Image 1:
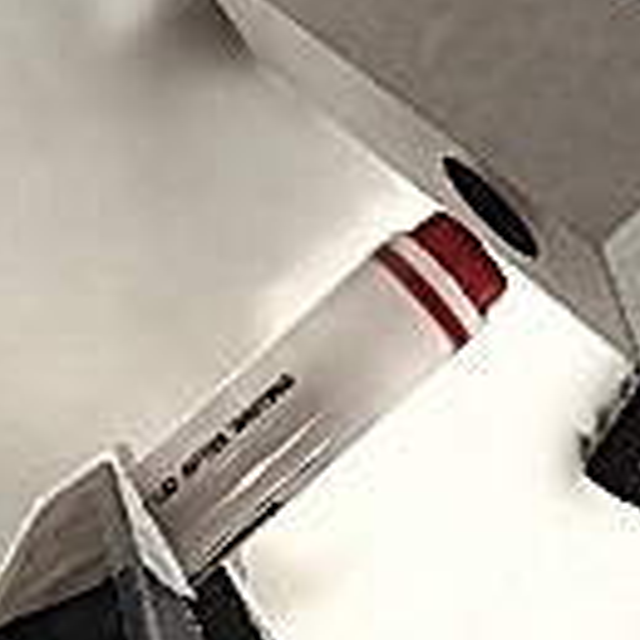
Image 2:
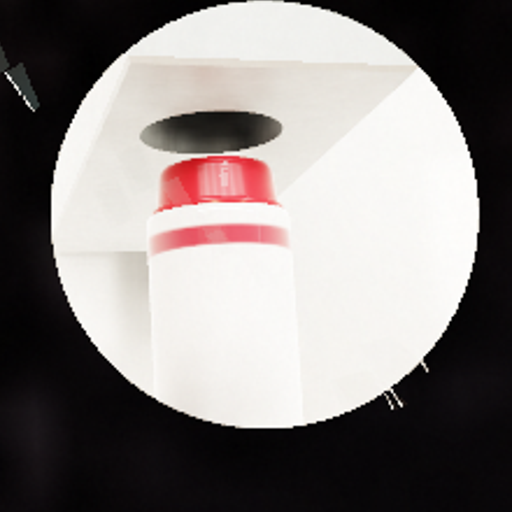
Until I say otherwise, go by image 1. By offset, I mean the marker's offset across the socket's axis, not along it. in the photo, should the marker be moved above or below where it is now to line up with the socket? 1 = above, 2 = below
1

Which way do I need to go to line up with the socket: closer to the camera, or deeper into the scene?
Deeper into the scene.
